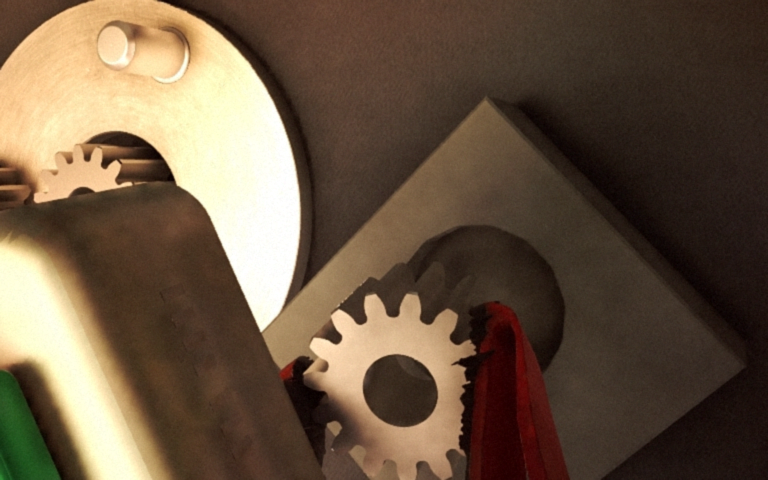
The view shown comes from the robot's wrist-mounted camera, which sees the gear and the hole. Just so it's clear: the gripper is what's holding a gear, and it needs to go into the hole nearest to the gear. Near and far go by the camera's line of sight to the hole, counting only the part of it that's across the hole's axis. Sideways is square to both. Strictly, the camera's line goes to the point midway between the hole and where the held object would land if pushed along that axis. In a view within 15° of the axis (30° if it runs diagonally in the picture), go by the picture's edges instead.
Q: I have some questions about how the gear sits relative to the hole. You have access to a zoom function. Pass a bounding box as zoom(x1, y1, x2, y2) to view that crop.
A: zoom(230, 90, 620, 480)
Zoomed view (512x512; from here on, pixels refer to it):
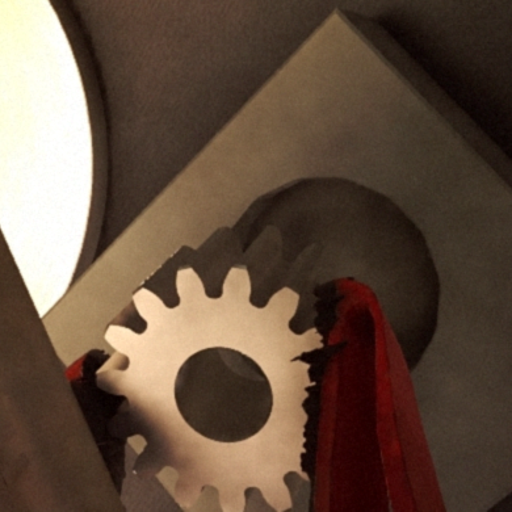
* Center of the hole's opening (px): [323, 291]
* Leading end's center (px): [257, 339]
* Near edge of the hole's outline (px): [422, 233]
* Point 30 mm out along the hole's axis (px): [272, 321]
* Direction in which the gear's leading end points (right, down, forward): [0.26, -0.21, 0.94]
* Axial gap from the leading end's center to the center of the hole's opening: 1.88 cm
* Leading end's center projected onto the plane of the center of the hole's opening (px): [290, 319]

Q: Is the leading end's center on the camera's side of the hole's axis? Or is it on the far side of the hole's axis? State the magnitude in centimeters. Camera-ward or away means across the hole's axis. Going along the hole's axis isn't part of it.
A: 0.89 cm to the far side

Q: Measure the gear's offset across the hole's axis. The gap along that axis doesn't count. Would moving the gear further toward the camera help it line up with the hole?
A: Yes

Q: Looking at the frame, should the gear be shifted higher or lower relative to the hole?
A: Higher

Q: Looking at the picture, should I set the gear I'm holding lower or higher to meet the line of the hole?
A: higher

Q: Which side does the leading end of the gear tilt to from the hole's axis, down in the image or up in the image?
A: Up

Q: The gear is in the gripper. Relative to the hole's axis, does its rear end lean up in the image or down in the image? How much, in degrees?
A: 10 degrees down

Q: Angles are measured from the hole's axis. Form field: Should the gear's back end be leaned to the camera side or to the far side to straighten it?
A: The back end should be leaned 2° to the far side.

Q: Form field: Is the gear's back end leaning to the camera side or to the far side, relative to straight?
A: The back end leans 2° to the camera side.
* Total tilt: 11 degrees
